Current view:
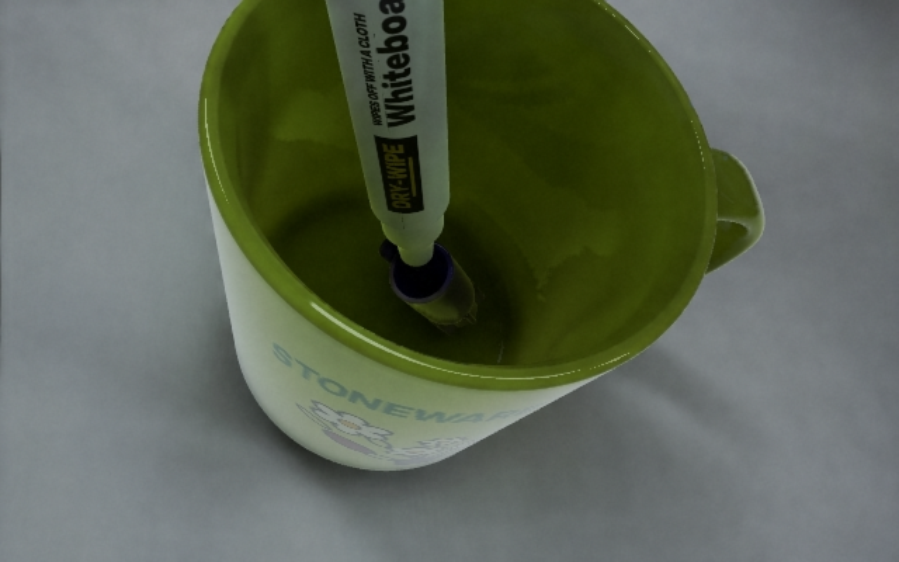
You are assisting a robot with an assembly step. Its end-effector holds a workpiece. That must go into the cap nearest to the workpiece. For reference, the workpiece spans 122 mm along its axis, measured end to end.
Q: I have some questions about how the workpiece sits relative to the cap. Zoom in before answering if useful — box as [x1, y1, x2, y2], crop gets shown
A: [330, 210, 480, 360]
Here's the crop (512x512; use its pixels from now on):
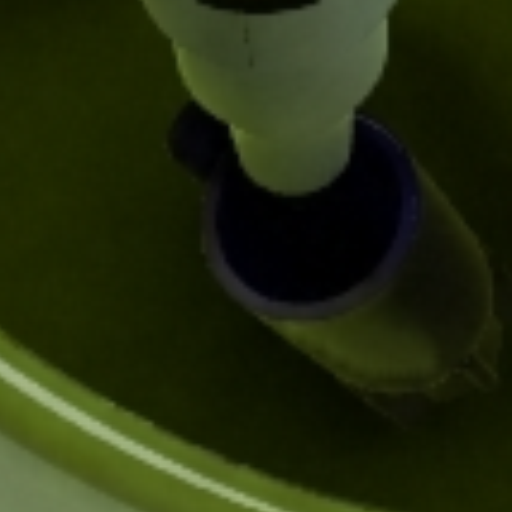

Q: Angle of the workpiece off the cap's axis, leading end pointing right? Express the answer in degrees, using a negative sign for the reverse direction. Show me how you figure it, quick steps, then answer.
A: Leading end at (301, 200)
20 mm back along its center line: (281, 38)
If it were straight, that would be at (196, 97)
The difference has a component of 78.4 px right
At about 16.31 px/mm, that's 78.4 / 16.31 = 4.8 mm
Its rear end leans asin(4.8 / 20) = 14° that way, so its leading end points left
So: -14

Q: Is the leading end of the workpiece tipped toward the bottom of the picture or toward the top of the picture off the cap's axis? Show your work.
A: Leading end at (301, 200)
20 mm back along its center line: (281, 38)
If it were straight, that would be at (196, 97)
The difference has a component of 56.6 px toward the top of the picture
At about 16.01 px/mm, that's 56.6 / 16.01 = 3.5 mm
Its rear end leans asin(3.5 / 20) = 10° that way, so its leading end points toward the bottom of the picture
So: Down
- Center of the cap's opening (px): (307, 209)
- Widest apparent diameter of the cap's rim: 195 px
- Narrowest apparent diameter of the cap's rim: 175 px
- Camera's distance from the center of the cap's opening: 14.9 cm
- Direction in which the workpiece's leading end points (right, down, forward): [0.02, 0.46, 0.89]
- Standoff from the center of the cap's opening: 2.1 mm
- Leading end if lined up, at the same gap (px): (298, 200)
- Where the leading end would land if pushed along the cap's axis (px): (311, 209)
